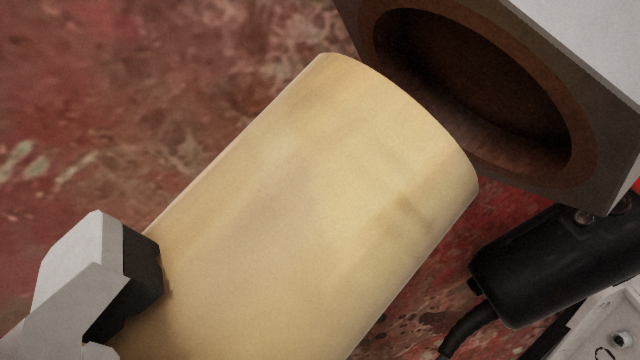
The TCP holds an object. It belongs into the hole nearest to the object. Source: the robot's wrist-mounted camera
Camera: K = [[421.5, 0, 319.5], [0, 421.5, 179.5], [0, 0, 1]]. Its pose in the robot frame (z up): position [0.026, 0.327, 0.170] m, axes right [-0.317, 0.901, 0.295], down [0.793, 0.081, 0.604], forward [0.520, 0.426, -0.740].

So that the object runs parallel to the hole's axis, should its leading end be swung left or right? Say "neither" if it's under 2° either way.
neither
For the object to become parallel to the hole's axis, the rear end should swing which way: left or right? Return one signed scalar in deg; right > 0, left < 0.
0
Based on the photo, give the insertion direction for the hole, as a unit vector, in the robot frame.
[-0.77, 0.56, -0.30]
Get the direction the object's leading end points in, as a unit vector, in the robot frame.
[-0.77, 0.56, -0.29]
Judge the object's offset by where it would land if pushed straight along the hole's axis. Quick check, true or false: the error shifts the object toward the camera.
False
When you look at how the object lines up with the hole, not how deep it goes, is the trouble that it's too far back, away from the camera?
Yes
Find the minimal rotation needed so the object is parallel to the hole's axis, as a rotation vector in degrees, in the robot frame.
[0, 0, 0]
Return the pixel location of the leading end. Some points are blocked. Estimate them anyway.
(394, 127)
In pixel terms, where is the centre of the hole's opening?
(460, 99)
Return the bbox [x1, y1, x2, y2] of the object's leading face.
[317, 49, 481, 195]
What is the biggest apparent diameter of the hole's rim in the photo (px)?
237 px
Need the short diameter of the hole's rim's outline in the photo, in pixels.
102 px
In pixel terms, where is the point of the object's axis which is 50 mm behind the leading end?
(271, 264)
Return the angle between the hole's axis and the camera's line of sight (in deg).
67°
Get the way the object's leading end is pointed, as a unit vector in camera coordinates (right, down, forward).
[0.67, -0.74, 0.06]
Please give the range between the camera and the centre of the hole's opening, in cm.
11.6 cm
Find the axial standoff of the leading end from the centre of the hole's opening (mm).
14.5 mm
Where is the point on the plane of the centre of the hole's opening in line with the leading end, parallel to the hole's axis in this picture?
(428, 88)
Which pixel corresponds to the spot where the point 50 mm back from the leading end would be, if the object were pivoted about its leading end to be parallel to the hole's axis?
(272, 266)
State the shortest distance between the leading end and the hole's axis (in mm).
11.3 mm
